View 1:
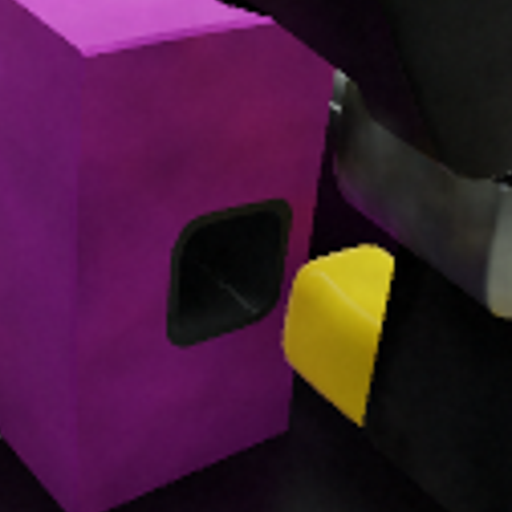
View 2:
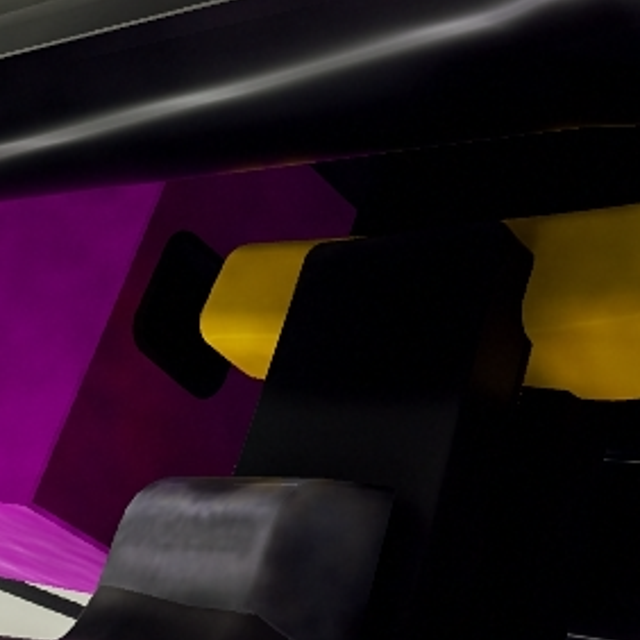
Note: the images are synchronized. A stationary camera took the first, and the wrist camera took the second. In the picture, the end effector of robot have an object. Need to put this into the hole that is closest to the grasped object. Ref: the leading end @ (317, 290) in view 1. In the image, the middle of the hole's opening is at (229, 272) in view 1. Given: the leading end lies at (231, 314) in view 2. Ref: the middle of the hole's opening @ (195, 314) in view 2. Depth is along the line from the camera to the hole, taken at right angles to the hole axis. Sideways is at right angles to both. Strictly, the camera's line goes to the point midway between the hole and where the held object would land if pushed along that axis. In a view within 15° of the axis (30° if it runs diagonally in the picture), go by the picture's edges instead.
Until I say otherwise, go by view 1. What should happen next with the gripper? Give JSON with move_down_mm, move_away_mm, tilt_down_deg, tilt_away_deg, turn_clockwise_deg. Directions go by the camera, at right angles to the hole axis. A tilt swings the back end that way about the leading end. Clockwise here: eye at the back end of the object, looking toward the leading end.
{"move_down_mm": 4.1, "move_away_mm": -1.0, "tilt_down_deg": 0, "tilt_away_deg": 0, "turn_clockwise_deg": -2}
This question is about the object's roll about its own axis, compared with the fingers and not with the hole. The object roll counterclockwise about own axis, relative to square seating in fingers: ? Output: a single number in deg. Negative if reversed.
-2
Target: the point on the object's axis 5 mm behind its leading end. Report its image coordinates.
(349, 315)
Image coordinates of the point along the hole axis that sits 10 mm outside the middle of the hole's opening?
(287, 320)
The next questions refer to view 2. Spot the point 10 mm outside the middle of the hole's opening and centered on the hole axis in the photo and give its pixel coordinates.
(261, 312)
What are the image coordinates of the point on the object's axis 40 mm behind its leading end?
(576, 301)
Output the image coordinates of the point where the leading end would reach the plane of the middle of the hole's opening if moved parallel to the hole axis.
(166, 316)
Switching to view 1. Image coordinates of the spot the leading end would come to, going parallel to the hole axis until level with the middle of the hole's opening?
(259, 244)
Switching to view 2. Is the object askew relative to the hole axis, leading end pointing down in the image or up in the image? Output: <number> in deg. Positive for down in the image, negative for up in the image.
0
